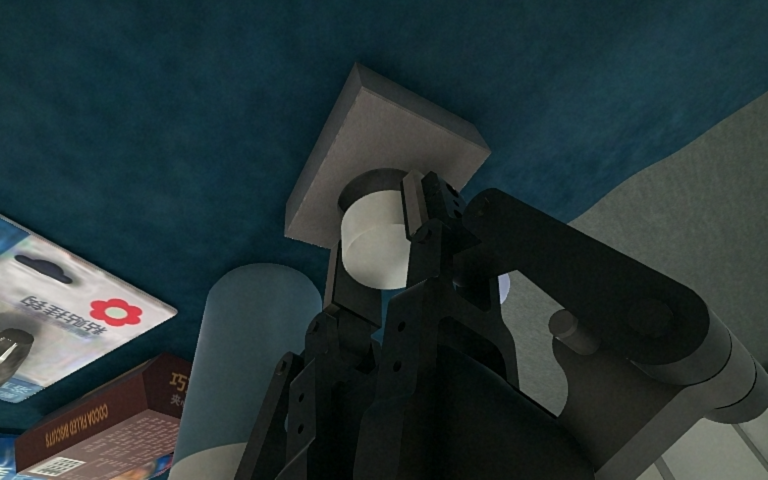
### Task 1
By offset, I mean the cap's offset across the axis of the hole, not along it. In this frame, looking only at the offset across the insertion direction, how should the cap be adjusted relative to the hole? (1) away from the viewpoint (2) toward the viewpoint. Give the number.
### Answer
1
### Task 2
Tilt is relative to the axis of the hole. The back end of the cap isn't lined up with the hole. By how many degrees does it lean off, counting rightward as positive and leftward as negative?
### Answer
-3°
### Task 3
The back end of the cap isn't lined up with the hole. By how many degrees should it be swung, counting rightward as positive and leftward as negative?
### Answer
+3°
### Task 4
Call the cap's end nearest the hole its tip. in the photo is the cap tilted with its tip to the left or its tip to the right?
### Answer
right
